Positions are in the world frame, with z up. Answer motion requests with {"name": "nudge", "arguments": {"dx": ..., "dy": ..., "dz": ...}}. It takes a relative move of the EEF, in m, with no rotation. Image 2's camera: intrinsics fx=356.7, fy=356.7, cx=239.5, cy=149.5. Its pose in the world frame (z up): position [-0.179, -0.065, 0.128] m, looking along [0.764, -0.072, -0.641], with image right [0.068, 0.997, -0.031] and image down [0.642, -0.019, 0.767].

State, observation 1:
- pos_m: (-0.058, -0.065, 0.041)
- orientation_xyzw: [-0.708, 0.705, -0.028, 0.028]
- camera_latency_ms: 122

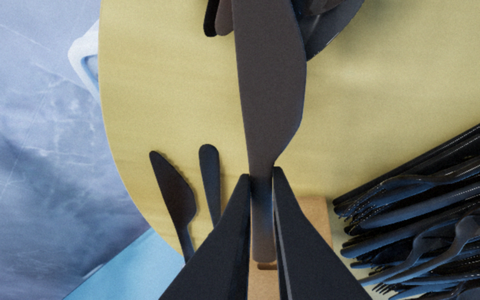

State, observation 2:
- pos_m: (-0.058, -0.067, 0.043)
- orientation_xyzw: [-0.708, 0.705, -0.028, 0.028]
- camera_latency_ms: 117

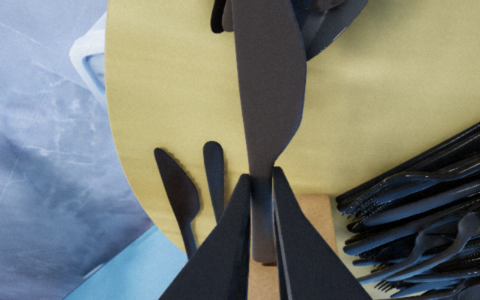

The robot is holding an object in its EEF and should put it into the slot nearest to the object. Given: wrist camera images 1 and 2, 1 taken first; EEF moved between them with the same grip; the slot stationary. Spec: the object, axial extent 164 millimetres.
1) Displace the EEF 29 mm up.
{"name": "nudge", "arguments": {"dx": 0.000, "dy": 0.000, "dz": 0.029}}
